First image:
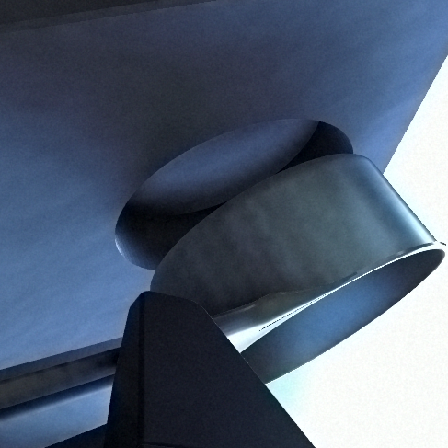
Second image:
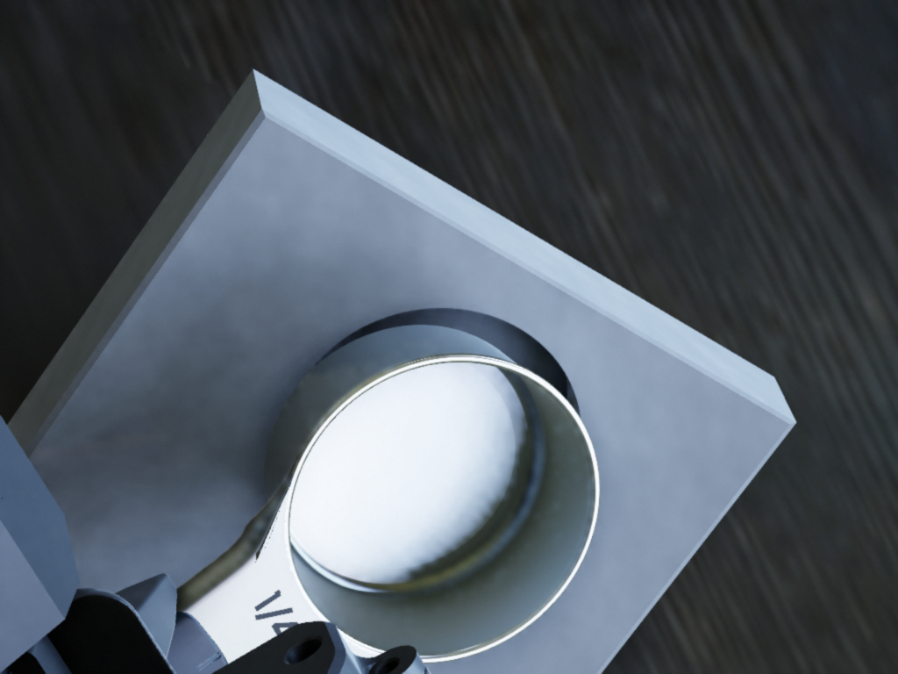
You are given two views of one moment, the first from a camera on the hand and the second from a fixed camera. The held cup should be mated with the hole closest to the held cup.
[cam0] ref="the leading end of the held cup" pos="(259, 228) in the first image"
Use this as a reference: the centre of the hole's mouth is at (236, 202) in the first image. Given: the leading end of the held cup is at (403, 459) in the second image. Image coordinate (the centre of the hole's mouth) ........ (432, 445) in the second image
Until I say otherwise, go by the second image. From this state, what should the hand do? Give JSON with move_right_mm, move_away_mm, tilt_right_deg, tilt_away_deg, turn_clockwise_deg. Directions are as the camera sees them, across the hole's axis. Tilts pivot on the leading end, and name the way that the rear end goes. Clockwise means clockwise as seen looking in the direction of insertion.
{"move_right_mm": 6.0, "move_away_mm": 5.2, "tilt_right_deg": -11, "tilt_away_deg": 3, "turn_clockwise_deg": 0}

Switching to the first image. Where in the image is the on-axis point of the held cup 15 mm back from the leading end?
(295, 287)

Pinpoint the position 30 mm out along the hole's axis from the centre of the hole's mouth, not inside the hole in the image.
(287, 317)

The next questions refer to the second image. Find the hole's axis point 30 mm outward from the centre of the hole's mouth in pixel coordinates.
(453, 521)

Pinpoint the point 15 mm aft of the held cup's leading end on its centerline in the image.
(426, 490)

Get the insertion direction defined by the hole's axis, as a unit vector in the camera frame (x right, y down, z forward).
[-0.13, -0.43, 0.89]

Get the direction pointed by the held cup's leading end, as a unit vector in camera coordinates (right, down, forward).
[-0.30, -0.33, 0.89]

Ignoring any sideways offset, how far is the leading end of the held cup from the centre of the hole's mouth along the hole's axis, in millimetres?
12.1 mm

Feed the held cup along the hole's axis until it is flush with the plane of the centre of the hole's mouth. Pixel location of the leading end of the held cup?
(395, 429)

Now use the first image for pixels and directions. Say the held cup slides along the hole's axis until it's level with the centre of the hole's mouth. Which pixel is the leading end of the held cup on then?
(238, 183)

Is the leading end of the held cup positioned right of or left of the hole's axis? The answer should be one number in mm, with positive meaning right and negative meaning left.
2.3

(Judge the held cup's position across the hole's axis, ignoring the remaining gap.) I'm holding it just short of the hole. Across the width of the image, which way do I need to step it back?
To the left.
